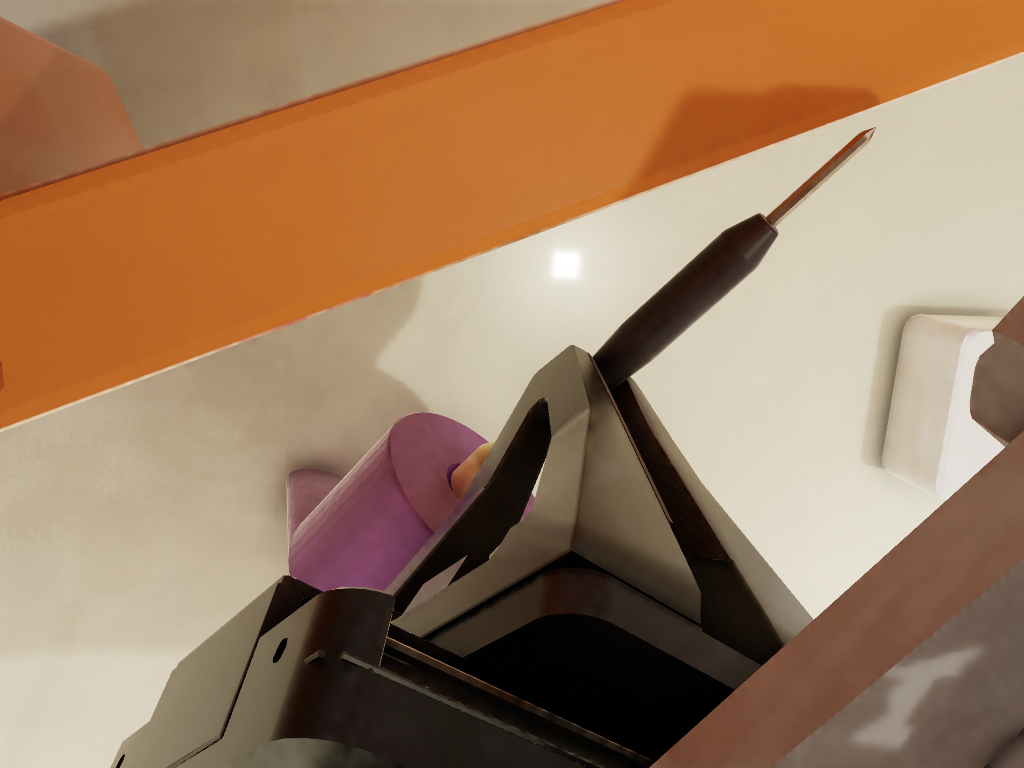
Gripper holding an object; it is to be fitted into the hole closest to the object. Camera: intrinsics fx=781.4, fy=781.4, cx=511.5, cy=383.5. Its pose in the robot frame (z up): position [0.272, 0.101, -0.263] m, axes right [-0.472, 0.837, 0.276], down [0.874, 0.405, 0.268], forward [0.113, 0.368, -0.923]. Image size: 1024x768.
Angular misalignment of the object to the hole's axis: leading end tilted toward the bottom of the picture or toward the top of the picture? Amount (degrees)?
Up, 1°
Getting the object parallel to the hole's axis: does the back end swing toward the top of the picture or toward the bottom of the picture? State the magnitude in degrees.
Up, 1°
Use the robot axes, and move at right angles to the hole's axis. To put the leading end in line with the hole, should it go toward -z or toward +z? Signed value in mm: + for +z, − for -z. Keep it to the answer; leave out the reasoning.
-2.6
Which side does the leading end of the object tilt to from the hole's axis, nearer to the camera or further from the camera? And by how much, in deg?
Further, 6°
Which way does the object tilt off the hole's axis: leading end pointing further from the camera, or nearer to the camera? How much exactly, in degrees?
Further, 6°
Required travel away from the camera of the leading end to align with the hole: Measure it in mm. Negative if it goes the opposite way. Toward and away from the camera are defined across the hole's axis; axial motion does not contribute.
3.2
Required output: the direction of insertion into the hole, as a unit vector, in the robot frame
[0.92, -0.14, -0.36]
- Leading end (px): (469, 493)
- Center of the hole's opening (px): (473, 489)
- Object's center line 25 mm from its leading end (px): (538, 431)
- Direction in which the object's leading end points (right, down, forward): [-0.63, 0.61, 0.49]
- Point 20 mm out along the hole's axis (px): (528, 437)
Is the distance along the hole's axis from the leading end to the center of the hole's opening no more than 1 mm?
Yes
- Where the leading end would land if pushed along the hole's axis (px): (468, 494)
